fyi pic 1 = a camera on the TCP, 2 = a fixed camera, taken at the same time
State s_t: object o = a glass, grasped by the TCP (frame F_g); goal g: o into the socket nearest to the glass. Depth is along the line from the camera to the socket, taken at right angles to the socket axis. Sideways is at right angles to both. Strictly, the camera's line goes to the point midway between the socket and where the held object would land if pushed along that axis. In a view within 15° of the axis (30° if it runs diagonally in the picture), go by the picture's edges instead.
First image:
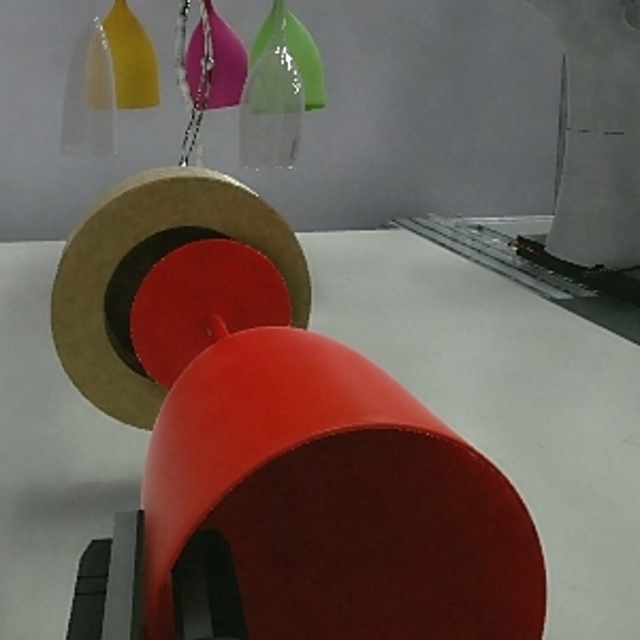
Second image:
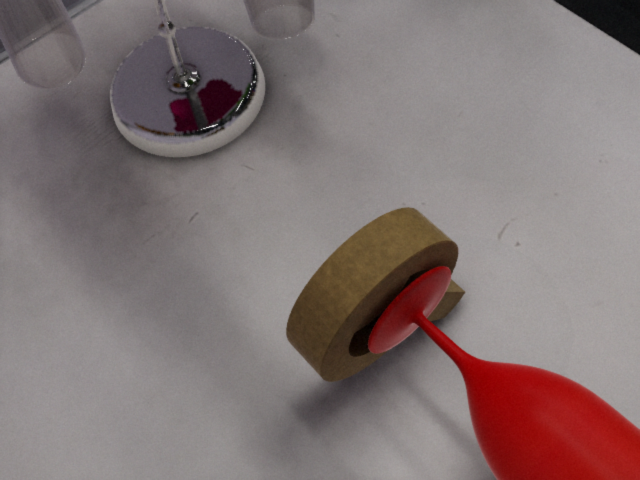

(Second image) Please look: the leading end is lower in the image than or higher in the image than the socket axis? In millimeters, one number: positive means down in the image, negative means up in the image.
-9.9

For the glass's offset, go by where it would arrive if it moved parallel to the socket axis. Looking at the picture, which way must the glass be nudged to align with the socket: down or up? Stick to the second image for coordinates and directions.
Down

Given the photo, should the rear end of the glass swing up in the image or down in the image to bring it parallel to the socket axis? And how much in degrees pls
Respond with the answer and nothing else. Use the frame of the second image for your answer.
Down, 1°

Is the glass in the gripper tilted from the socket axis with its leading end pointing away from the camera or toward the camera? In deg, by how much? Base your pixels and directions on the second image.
Away, 1°

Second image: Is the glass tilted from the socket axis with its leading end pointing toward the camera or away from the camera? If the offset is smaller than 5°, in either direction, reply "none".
none

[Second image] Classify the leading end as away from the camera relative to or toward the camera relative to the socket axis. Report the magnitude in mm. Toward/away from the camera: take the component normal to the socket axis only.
Away, 8.3 mm
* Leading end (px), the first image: (212, 318)
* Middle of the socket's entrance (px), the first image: (186, 306)
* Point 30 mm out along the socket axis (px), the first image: (195, 332)
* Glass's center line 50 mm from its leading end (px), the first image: (234, 365)
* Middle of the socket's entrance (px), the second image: (392, 313)
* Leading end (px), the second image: (408, 309)
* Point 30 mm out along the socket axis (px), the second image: (424, 345)
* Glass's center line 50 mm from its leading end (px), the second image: (464, 361)
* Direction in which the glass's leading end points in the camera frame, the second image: [-0.65, -0.62, 0.44]
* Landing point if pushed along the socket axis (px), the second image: (405, 305)
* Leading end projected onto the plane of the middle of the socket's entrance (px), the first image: (210, 315)

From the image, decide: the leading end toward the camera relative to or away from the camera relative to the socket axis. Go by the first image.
Away

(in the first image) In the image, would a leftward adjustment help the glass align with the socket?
Yes

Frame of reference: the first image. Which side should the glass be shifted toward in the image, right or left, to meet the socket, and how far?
Left, 9.3 mm

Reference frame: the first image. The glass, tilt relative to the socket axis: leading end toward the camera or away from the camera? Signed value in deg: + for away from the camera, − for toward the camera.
+1

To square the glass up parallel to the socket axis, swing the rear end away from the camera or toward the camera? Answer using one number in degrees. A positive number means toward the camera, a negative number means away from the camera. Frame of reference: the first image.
-1
